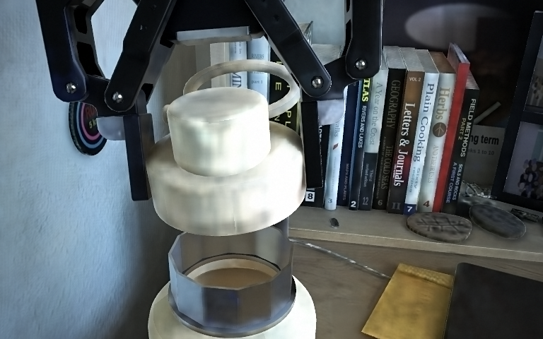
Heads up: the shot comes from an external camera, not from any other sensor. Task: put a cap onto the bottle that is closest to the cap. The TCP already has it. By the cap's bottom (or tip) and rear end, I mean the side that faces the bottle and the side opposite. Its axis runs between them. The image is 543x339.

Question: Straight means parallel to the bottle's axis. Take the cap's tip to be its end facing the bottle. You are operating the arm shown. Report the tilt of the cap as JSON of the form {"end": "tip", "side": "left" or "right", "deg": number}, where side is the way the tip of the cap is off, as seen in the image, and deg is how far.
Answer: {"end": "tip", "side": "right", "deg": 5}
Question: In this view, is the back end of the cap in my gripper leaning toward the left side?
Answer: Yes
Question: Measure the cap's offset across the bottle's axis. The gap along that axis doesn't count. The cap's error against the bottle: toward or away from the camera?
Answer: Toward
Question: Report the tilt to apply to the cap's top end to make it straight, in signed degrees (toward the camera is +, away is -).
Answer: -2°
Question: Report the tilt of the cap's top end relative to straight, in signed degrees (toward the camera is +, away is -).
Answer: +2°
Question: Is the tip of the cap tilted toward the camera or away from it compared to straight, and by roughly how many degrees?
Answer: Away from the camera, 2°
